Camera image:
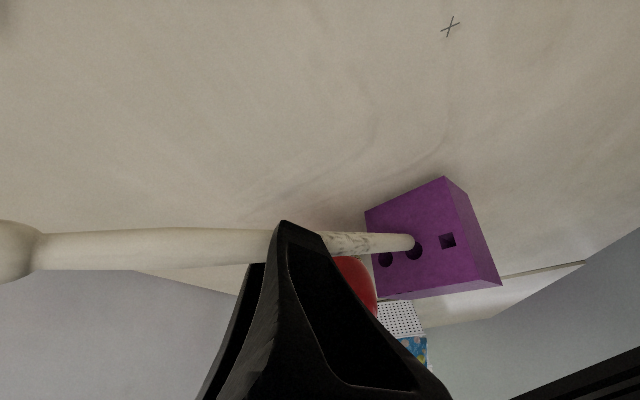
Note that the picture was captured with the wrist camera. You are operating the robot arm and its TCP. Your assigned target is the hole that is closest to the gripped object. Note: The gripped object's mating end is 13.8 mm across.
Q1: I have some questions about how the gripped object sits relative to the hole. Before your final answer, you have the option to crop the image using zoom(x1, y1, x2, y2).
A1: zoom(350, 190, 450, 290)
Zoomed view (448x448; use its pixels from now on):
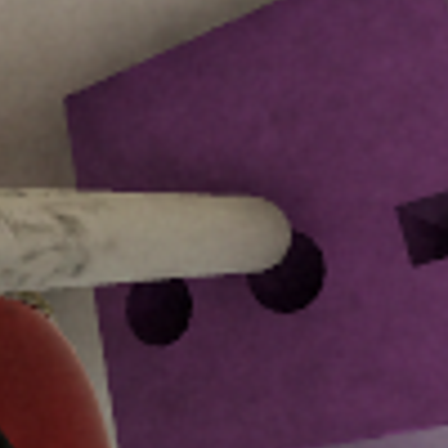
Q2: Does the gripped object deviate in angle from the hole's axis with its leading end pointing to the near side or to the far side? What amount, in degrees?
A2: Far side, 9°
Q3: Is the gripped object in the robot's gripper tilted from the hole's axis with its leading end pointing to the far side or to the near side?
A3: Far side
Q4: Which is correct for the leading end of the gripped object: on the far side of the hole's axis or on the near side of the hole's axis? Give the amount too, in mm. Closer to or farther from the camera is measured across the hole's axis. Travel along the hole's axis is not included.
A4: Far side, 5.4 mm
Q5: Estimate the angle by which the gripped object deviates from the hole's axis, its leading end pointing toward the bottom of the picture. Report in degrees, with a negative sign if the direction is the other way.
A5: -9
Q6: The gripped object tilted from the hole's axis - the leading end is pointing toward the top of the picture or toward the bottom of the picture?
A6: Up
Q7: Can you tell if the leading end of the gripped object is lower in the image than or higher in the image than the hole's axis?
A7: Higher
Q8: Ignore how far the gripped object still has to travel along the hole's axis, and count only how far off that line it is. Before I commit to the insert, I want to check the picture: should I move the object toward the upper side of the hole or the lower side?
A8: Move it toward the lower side in the picture.
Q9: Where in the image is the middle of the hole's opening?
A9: [284, 270]
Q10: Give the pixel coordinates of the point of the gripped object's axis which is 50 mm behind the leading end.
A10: [125, 236]
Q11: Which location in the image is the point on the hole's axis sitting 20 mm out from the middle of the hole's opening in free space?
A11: [226, 251]
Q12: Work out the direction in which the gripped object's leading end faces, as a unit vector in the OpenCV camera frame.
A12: [0.67, 0.11, 0.73]
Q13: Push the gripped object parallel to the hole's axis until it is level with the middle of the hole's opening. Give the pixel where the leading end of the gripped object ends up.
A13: [267, 236]
